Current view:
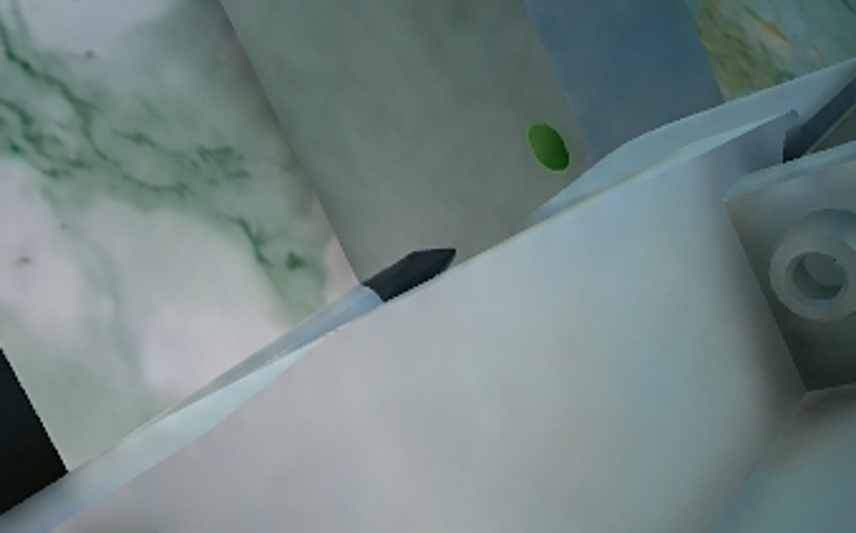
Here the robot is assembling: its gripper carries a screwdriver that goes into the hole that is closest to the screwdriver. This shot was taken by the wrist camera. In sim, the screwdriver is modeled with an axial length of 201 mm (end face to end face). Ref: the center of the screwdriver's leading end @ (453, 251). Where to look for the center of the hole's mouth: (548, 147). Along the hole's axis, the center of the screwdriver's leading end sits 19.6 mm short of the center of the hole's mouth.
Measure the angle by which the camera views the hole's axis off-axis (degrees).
56 deg

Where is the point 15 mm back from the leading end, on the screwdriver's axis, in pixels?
(369, 307)

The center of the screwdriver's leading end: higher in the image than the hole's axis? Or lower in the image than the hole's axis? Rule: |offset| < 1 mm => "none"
Lower

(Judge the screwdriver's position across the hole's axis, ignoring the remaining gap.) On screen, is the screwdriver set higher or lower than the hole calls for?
lower

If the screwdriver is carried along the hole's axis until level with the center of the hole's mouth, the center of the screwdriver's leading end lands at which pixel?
(569, 172)

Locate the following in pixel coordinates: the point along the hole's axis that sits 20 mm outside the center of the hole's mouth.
(429, 227)

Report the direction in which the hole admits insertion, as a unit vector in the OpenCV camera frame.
[0.81, -0.53, 0.26]

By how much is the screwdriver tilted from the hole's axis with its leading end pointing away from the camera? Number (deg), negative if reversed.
10

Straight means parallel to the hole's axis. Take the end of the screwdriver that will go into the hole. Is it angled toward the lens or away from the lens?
Away from the lens
